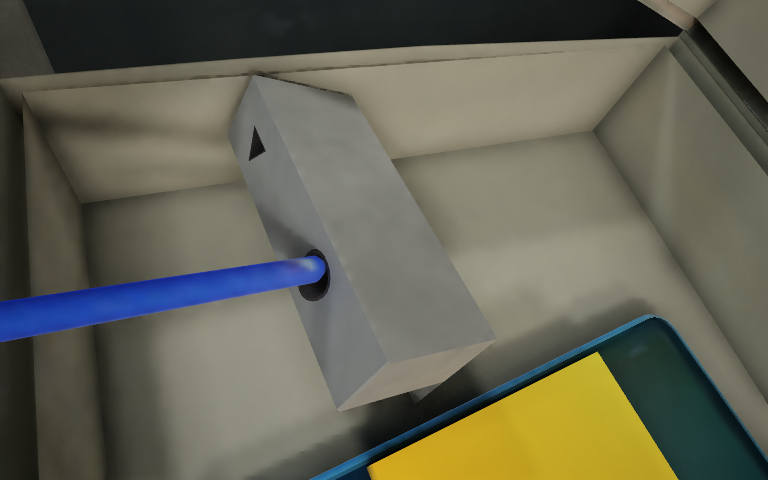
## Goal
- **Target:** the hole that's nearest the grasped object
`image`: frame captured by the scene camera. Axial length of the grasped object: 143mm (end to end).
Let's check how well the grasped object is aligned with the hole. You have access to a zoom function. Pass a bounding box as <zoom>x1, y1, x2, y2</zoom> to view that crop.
<zoom>190, 170, 370, 350</zoom>
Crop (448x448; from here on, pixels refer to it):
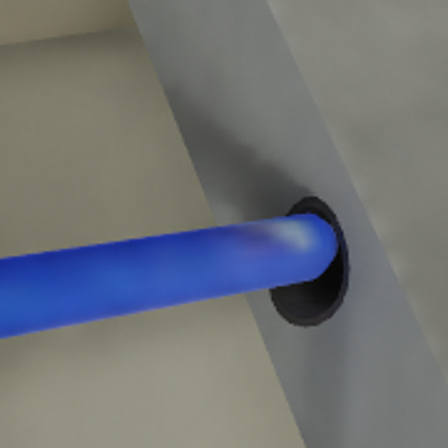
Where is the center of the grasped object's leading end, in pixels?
(325, 245)
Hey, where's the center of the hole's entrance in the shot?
(306, 267)
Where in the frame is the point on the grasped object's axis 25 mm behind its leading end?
(68, 289)
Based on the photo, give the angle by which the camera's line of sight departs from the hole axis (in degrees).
57°
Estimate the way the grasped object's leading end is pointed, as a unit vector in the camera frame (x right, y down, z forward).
[0.73, -0.10, 0.67]
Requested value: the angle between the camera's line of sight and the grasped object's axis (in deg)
55°
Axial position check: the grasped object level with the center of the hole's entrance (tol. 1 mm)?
yes
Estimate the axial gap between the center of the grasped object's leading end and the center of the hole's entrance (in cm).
0.01 cm
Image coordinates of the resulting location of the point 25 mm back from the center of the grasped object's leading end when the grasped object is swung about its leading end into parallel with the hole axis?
(63, 260)
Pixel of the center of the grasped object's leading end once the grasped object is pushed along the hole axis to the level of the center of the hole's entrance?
(326, 245)
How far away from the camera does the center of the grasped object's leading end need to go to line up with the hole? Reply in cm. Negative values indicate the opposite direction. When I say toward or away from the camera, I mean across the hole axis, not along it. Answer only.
0.37
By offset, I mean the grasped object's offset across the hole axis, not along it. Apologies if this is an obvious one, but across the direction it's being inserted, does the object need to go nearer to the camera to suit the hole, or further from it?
further
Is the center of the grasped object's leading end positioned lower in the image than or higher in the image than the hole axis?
higher
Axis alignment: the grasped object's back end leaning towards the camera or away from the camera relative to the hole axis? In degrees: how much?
towards, 1°
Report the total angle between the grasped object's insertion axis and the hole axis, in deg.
5°
